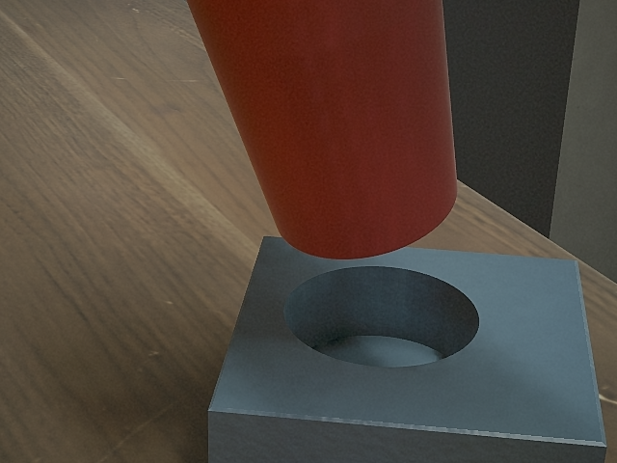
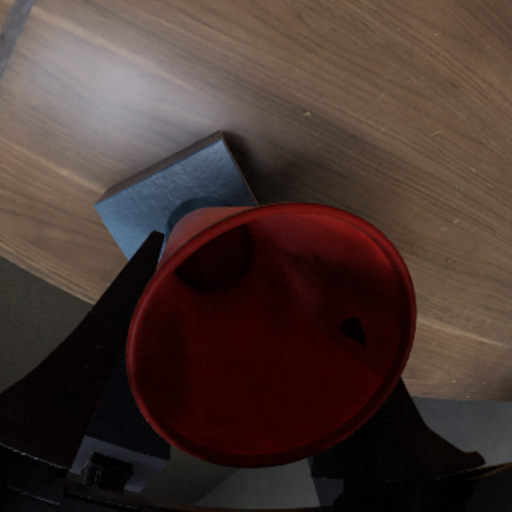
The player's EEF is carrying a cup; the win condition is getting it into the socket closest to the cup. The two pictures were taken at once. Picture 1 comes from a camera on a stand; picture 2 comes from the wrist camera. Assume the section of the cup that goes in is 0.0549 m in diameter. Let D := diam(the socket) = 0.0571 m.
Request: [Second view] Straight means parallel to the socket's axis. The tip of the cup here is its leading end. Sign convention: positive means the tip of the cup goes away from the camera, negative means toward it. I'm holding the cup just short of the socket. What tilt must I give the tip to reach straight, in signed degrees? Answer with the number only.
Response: -15
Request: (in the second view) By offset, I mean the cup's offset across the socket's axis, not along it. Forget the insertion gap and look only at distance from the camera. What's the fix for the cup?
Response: Move it away from the camera.
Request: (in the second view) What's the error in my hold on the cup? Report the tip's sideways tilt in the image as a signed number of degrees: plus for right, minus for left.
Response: -7°
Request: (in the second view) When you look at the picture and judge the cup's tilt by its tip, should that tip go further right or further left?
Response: The tip should go further right.
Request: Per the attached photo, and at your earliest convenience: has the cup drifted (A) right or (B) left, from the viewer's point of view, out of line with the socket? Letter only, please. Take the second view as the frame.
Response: A
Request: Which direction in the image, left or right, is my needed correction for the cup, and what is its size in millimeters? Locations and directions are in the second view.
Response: Left, 2.9 mm
